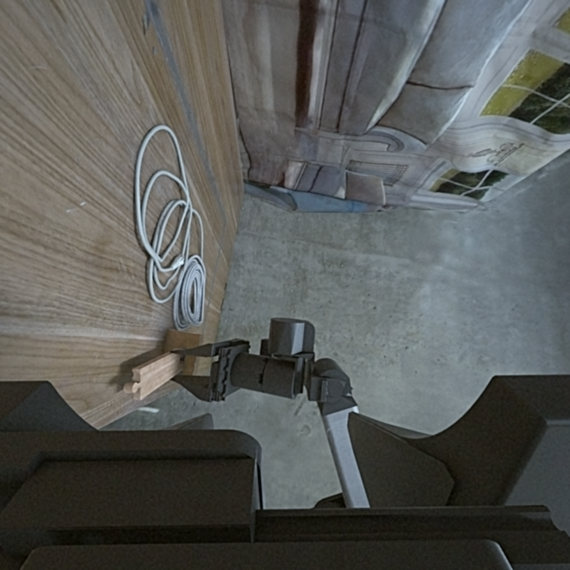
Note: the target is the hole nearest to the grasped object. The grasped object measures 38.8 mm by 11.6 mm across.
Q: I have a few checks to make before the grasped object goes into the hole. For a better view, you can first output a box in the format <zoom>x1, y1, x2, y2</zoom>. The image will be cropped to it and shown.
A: <zoom>120, 330, 220, 430</zoom>
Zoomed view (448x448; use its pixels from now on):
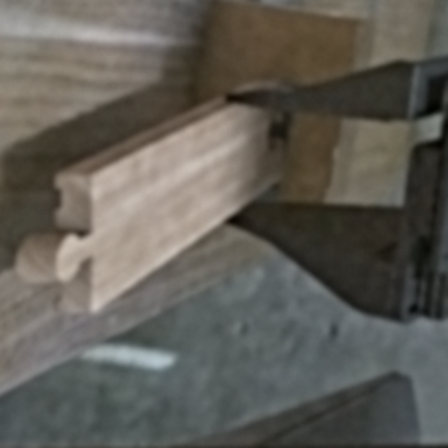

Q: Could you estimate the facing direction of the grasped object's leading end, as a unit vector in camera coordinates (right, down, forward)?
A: [-0.01, 0.05, 1.00]

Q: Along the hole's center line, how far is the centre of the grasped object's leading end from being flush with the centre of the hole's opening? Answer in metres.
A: Can't tell exactly at this size: about 0.000 to 0.014 m. A closer look would help.

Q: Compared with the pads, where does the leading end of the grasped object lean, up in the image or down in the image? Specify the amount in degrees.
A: 1° up

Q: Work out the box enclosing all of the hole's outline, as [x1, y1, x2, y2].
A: [244, 91, 295, 195]

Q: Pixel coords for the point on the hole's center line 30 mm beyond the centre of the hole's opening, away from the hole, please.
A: (246, 151)

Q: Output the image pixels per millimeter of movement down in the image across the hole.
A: 2.5

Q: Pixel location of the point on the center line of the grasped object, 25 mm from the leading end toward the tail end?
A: (245, 143)

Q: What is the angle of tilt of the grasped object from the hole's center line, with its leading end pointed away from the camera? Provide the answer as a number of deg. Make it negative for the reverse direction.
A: -5

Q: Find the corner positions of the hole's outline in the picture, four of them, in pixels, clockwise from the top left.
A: (264, 91), (295, 95), (275, 195), (244, 191)

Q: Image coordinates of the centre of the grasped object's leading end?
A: (269, 129)

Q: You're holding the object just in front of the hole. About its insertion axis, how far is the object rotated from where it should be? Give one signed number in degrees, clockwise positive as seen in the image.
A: -10°

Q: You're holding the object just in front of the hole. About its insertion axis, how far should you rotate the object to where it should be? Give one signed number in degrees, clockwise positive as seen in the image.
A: +10°

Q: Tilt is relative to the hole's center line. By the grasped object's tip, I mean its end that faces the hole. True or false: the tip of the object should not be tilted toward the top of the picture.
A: True

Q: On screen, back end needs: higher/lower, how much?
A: Higher, 5°

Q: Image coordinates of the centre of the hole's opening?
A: (269, 142)

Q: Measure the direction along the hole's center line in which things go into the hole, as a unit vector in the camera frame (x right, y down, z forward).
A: [-0.07, 0.16, 0.98]

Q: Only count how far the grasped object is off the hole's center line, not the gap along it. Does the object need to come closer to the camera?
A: No.

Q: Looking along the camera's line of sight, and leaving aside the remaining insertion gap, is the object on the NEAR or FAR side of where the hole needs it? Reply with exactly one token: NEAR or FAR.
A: NEAR

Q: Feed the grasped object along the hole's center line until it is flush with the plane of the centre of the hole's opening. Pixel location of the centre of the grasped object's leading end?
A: (275, 127)
